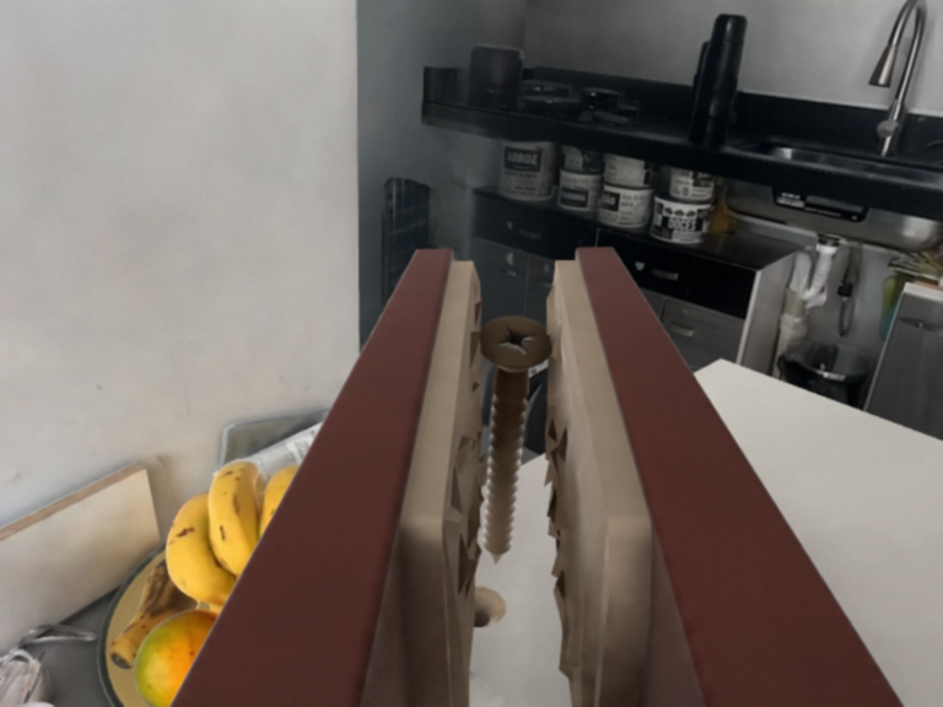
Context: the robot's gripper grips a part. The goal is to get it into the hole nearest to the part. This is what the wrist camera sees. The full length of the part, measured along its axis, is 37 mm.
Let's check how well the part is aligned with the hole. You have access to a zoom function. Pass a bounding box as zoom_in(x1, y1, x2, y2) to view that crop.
zoom_in(260, 227, 740, 707)
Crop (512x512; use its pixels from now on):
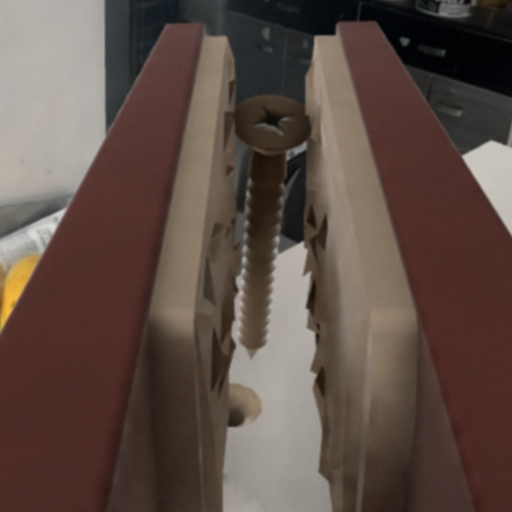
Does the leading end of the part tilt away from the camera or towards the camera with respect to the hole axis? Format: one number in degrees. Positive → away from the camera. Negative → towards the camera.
+16
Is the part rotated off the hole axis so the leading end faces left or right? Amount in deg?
0 deg
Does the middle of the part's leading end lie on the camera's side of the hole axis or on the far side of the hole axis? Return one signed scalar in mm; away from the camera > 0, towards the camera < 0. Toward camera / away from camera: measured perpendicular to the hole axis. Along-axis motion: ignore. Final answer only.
-3
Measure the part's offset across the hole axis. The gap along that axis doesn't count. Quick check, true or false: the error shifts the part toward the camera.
True
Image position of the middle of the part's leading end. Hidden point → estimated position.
(250,360)
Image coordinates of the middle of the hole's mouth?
(232,404)
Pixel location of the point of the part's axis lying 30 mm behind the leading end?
(267,174)
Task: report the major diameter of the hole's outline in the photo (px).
51 px
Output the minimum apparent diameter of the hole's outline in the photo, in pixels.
37 px
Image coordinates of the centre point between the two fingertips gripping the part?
(270,145)
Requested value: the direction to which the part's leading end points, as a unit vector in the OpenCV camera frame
[-0.03, 0.76, 0.65]
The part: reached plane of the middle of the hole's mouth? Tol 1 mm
No
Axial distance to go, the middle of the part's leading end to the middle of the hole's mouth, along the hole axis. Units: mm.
10 mm
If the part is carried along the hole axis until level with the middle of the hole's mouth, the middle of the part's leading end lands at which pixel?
(244,426)
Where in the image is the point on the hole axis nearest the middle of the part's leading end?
(237,339)
